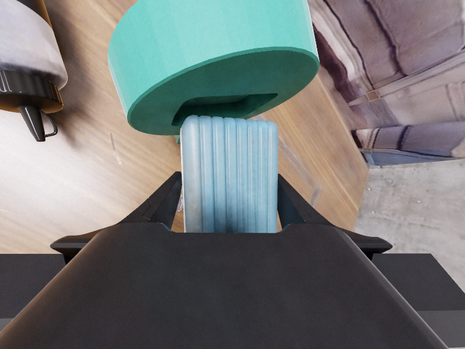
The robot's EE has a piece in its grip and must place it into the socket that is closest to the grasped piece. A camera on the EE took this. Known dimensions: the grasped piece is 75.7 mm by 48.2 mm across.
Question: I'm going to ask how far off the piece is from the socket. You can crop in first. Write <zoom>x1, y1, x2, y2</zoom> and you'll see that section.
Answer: <zoom>90, 40, 340, 290</zoom>
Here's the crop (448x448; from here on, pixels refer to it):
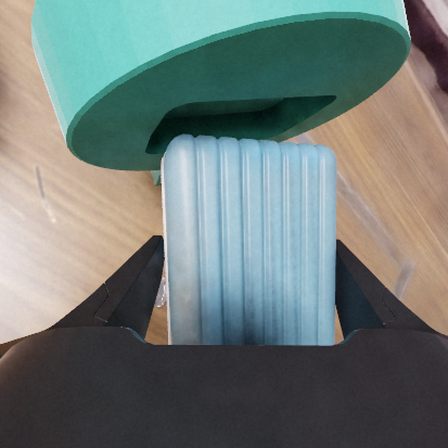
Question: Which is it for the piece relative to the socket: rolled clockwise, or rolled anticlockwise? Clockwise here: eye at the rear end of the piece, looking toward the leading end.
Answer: anticlockwise
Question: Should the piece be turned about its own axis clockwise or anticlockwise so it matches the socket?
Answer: clockwise
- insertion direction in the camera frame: [-0.27, -0.96, -0.12]
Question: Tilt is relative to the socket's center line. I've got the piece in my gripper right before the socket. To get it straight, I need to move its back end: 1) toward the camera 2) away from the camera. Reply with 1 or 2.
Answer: 2
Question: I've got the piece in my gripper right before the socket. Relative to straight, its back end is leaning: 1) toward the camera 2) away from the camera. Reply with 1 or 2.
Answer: 1
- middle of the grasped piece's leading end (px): [245, 147]
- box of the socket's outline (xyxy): [139, 94, 346, 156]
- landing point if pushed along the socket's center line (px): [240, 128]
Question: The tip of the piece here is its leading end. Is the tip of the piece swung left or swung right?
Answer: It's swung right.
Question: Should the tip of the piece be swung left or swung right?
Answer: It should be swung left.
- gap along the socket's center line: 8.6 mm
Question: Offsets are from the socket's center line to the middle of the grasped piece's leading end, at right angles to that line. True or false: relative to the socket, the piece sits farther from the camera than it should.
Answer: True
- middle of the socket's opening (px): [240, 126]
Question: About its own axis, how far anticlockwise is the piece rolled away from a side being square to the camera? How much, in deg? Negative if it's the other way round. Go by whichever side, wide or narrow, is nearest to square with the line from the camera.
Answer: -18
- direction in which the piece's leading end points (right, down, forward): [-0.01, -1.00, -0.09]
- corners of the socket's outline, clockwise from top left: [167, 103], [346, 94], [276, 137], [139, 156]
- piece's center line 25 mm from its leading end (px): [246, 201]
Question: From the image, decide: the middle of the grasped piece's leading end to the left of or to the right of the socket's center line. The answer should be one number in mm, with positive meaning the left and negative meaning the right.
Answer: 0.5
